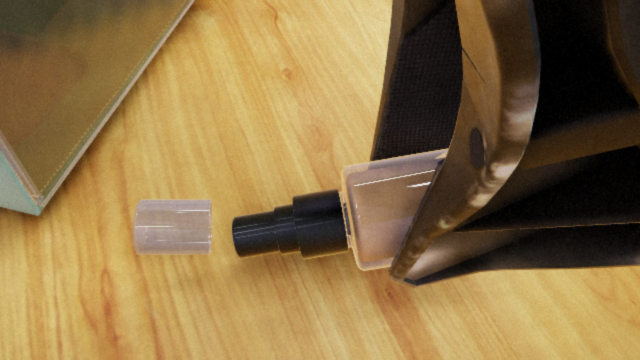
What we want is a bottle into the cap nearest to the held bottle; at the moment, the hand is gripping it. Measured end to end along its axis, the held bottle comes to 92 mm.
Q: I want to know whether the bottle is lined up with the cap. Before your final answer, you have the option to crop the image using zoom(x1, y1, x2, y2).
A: zoom(120, 140, 340, 360)
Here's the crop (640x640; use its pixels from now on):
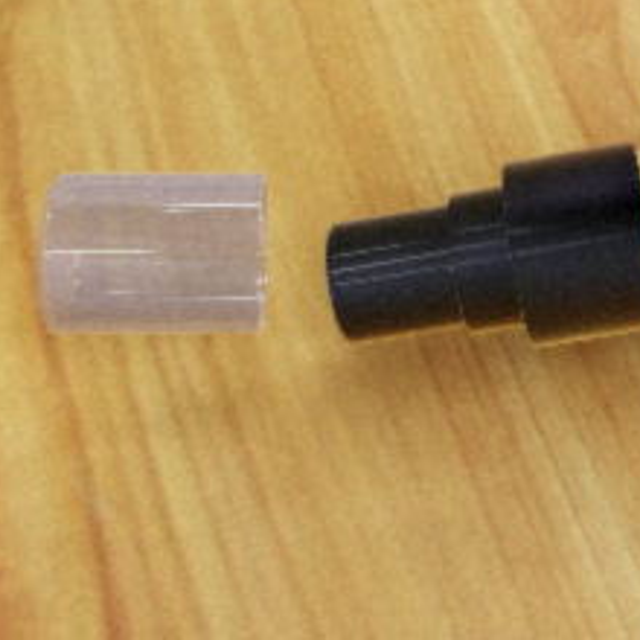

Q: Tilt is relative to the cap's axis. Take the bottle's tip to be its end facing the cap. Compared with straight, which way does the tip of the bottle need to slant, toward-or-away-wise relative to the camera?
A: Toward the camera

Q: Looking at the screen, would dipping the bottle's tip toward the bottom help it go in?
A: No

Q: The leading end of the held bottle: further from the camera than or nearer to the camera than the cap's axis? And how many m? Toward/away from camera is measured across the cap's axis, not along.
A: Unclear from this view: probably between 0.0170 m nearer and 0.0090 m further. I'd look again from closer, or from another side.

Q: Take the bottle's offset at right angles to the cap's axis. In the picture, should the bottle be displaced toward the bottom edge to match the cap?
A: No

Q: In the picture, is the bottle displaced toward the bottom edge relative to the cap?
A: Yes
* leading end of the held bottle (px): [339, 284]
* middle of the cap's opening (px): [264, 252]
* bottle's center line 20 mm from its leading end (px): [504, 256]
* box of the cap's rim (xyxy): [259, 180, 268, 325]
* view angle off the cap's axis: 87 degrees
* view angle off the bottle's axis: 78 degrees
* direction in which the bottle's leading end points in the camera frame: [-0.99, 0.17, 0.00]
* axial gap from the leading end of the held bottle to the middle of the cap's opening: 0.0091 m
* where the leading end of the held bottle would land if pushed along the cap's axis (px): [261, 284]
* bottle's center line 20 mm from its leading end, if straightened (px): [505, 282]
